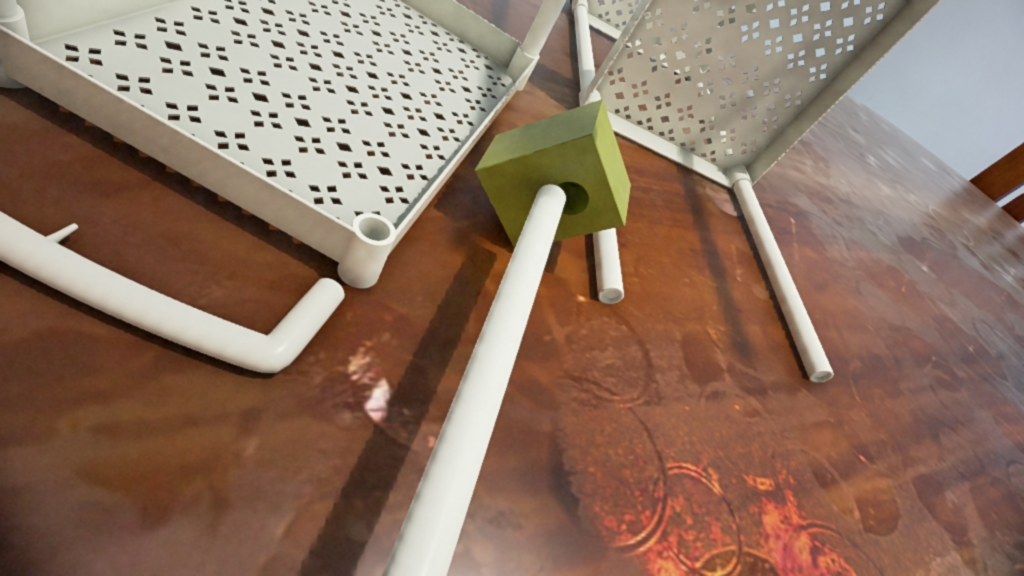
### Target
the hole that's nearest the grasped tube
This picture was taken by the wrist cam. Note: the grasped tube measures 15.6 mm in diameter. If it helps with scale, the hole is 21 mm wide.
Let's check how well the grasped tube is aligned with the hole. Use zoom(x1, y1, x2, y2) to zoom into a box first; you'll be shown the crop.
zoom(480, 110, 620, 250)
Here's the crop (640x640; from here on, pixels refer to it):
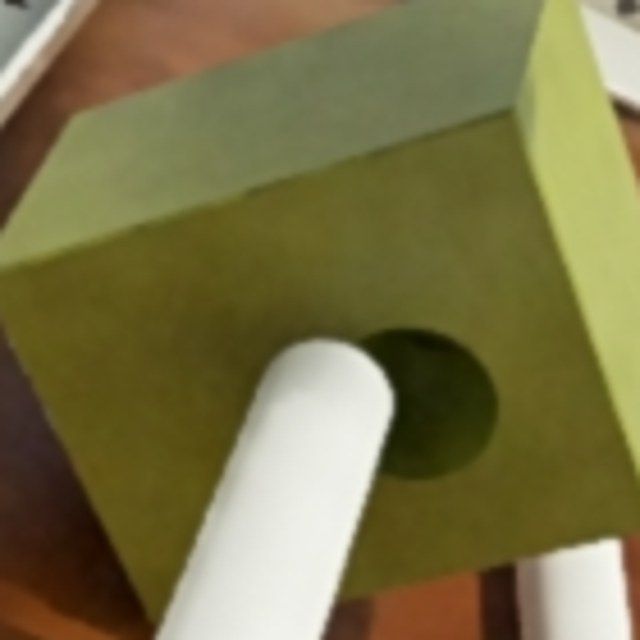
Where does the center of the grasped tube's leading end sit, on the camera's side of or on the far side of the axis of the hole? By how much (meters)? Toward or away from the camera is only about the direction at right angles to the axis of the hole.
0.0023 m to the camera's side
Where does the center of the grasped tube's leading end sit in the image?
(326, 399)
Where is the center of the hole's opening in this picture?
(411, 405)
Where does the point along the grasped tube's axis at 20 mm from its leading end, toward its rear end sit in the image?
(293, 488)
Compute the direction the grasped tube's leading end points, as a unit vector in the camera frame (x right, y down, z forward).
[0.24, -0.63, 0.74]
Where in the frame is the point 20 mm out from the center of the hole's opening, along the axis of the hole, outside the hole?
(384, 495)
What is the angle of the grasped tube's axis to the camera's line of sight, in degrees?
31.4
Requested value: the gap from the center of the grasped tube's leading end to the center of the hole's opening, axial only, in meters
0.0080
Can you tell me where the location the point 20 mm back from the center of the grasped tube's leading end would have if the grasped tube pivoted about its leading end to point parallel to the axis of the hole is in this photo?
(294, 490)
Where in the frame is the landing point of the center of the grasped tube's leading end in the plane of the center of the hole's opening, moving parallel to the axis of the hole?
(338, 365)
